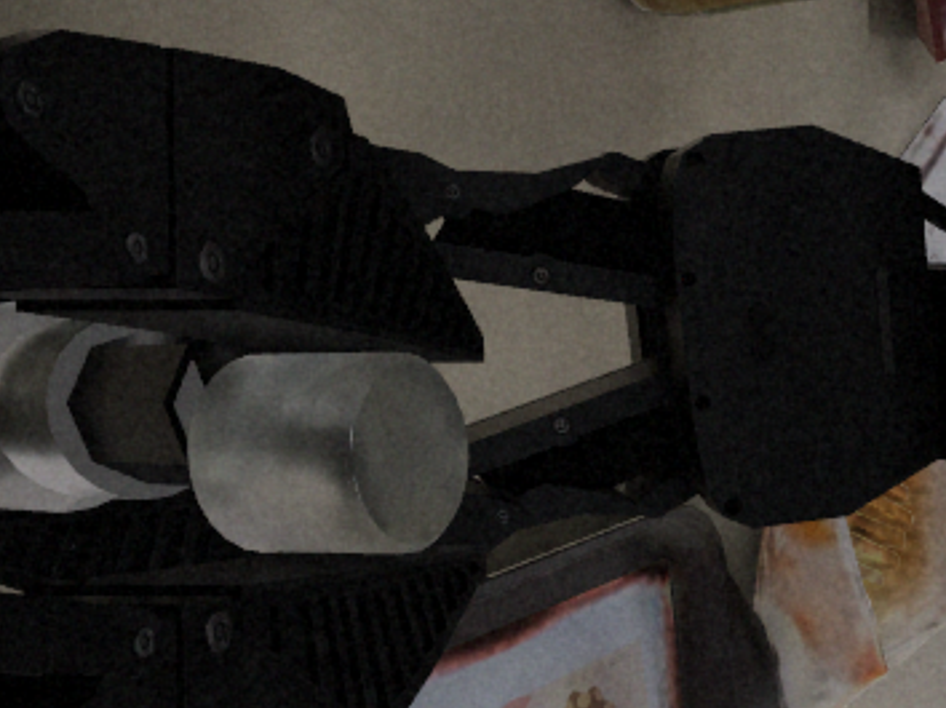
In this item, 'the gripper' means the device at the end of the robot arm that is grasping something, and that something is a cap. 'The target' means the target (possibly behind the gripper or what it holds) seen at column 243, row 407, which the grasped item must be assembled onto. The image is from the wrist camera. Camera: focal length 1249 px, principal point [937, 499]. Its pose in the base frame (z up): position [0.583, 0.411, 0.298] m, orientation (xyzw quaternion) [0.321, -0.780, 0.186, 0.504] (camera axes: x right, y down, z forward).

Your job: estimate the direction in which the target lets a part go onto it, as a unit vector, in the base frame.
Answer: [0.00, 0.00, -1.00]
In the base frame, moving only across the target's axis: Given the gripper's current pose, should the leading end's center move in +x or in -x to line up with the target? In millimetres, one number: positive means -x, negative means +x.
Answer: -5
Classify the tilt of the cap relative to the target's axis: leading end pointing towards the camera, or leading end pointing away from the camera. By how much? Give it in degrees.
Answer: 13° towards
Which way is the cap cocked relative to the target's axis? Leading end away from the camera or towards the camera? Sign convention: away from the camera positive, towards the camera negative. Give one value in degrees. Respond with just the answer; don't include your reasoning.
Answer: -13
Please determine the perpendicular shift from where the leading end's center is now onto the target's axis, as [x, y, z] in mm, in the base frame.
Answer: [5.1, -4.9, 0.0]
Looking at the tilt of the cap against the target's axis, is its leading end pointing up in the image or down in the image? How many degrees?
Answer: 1° down
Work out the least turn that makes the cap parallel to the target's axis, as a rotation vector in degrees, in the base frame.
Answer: [-10, 8, 0]
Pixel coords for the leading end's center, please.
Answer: [266, 453]
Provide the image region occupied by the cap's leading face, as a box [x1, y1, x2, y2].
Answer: [187, 354, 335, 552]
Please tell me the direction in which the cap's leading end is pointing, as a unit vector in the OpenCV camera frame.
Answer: [-0.98, -0.01, 0.22]
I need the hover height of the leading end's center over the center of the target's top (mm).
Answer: 5
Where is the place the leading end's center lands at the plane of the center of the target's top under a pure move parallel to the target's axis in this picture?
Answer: [244, 452]
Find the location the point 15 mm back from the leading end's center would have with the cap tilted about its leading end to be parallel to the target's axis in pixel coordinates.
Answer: [335, 455]
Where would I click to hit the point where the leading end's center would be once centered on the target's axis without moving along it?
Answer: [265, 407]
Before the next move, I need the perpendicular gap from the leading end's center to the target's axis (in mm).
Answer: 7
